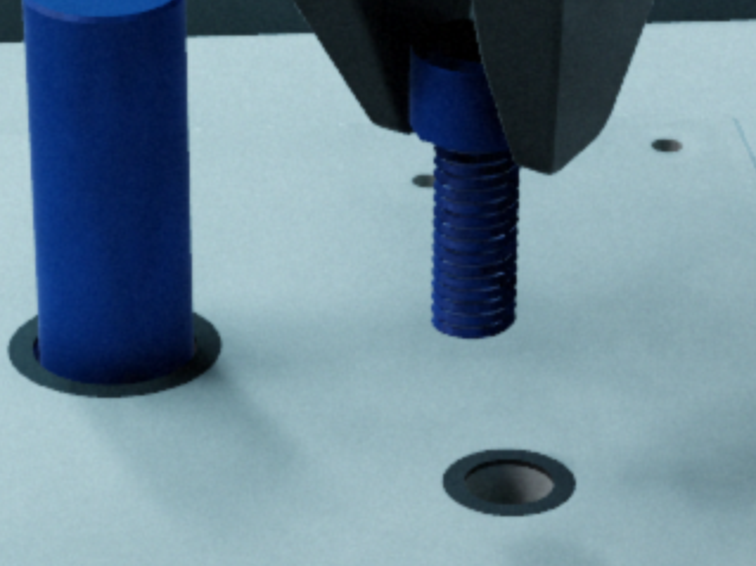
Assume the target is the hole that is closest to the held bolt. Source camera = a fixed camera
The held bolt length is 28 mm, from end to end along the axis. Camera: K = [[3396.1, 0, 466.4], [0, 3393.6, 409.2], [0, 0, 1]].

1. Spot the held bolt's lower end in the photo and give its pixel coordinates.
(473,319)
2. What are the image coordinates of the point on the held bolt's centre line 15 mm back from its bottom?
(476,177)
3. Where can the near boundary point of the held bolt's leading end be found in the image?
(472,339)
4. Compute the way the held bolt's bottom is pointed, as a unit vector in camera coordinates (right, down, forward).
[-0.02, 0.87, 0.49]
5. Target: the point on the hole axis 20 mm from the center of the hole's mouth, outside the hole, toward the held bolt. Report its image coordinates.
(514,300)
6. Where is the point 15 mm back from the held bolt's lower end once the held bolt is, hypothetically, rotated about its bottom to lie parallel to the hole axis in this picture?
(476,177)
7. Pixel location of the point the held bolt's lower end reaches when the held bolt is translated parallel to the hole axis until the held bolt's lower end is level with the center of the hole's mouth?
(469,484)
